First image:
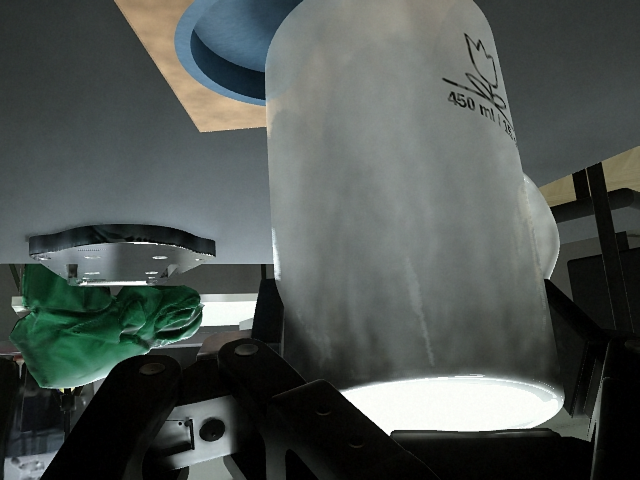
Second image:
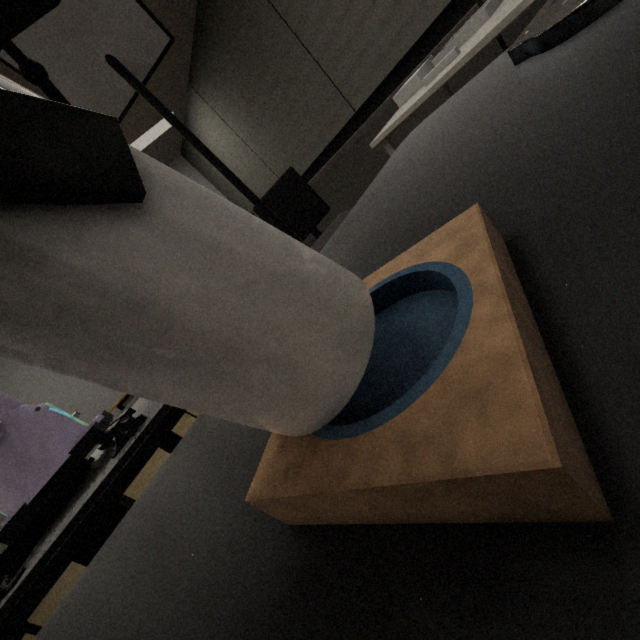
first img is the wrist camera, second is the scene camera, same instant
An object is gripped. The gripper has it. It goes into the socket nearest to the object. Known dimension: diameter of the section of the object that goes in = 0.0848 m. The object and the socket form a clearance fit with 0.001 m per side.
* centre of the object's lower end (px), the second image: (308, 347)
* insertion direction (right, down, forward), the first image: [-0.07, -0.97, 0.21]
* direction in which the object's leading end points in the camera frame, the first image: [-0.03, -0.84, 0.54]
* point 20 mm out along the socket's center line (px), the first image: (308, 98)
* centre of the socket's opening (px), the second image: (369, 340)
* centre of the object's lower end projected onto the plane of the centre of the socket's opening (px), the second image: (329, 364)
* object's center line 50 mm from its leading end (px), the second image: (215, 308)
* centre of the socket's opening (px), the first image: (304, 50)
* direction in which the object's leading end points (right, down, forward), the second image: [0.74, 0.37, 0.57]

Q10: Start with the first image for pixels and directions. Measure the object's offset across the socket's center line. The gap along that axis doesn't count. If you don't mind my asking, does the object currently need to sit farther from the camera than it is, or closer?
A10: farther

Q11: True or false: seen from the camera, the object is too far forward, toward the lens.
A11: True

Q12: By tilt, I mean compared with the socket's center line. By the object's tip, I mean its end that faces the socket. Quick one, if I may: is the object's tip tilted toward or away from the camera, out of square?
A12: Away
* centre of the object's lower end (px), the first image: (378, 74)
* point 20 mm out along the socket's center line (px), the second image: (340, 313)
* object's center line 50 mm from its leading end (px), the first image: (391, 178)
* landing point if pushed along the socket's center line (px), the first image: (374, 40)

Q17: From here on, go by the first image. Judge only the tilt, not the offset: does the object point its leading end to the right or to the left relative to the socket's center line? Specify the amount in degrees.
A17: 0 degrees

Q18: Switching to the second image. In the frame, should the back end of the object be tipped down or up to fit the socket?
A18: up

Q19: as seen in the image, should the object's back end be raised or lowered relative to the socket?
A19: it should be raised.
